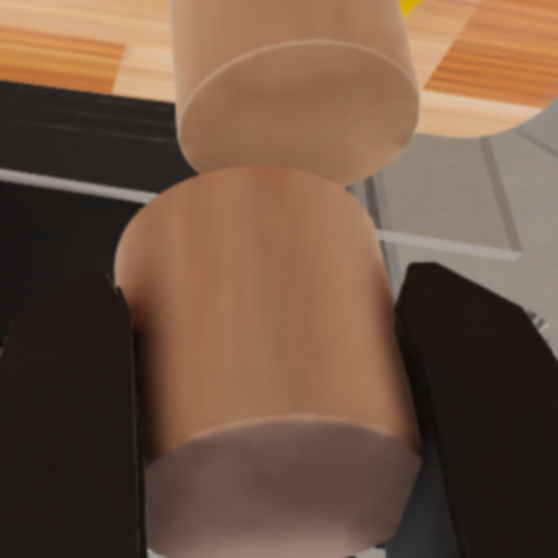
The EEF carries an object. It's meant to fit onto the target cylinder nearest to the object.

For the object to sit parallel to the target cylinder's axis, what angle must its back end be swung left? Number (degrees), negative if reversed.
2
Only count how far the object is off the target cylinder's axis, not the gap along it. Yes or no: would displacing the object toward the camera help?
Yes
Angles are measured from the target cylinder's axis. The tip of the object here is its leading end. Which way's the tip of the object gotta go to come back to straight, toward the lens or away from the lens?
Toward
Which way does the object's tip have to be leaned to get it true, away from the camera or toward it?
Toward
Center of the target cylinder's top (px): x=299, y=129
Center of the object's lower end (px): x=246, y=258
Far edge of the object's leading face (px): x=258, y=336
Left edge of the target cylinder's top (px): x=177, y=145
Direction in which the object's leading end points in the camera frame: [-0.06, -0.75, 0.66]
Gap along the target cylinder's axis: 0.0158 m
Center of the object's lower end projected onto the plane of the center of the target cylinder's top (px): x=235, y=147
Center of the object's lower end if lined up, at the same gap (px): x=314, y=242
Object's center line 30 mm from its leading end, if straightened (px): x=271, y=523
